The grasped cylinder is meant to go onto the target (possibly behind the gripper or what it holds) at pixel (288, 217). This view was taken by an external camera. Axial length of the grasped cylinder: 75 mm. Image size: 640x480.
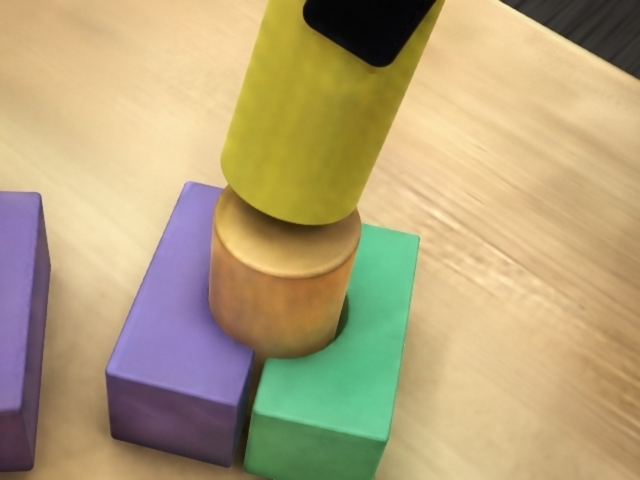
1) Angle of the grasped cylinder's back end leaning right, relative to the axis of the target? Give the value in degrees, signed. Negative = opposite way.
9.7

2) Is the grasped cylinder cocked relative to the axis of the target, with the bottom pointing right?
no

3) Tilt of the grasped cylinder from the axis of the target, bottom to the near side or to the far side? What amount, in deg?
near side, 11.0°

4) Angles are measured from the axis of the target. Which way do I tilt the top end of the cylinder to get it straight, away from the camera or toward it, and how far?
Toward the camera, 11.0 degrees

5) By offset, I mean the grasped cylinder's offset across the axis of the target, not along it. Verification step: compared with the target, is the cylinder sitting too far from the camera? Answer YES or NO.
YES

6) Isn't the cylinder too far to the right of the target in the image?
No

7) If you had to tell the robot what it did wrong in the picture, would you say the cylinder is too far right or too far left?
I'd say it's too far left.

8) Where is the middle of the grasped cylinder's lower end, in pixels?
(289,177)

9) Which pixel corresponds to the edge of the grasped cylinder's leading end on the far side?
(294,136)

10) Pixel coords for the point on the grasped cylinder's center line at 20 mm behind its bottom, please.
(312,116)

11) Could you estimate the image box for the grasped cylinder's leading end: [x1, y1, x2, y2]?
[219, 132, 358, 226]

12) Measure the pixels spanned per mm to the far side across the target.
2.9

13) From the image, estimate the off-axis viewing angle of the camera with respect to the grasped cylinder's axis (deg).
54.5°

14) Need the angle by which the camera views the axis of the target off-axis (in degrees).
40.6°

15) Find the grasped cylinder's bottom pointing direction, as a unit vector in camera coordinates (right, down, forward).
[-0.31, 0.72, 0.62]

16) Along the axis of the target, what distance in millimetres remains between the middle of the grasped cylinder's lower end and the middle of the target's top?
7.2 mm

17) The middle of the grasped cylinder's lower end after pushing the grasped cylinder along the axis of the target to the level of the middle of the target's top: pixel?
(287,195)
